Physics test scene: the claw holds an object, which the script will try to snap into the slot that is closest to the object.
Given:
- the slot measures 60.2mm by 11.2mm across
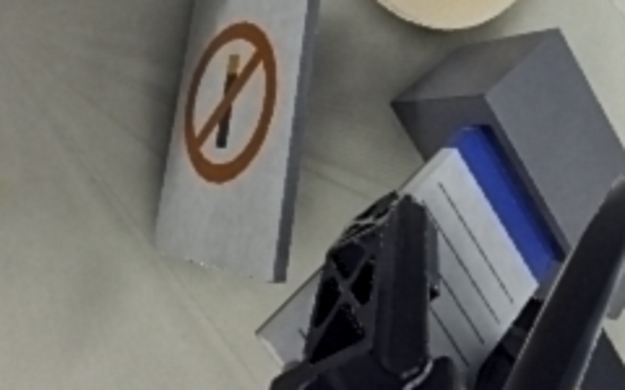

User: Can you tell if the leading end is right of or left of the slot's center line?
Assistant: Left
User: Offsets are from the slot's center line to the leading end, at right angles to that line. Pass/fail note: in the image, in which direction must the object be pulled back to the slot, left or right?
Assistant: Right
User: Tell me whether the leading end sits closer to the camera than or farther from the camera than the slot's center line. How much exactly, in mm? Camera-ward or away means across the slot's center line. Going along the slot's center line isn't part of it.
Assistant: Closer, 2.4 mm
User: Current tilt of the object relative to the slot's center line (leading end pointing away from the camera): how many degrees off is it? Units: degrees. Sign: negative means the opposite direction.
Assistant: 1
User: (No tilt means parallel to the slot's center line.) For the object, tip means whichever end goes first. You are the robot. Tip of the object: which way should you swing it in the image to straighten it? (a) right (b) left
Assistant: a
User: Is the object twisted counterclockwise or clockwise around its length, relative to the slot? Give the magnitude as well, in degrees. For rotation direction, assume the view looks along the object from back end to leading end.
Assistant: Clockwise, 1 deg
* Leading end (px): (511,191)
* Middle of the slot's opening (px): (520,194)
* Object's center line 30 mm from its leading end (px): (457,255)
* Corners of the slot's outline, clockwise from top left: (470,124), (490,123), (571,264), (549,259)
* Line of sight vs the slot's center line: 62 deg
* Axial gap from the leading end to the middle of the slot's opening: 2.9 mm
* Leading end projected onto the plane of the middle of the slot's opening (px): (516,185)
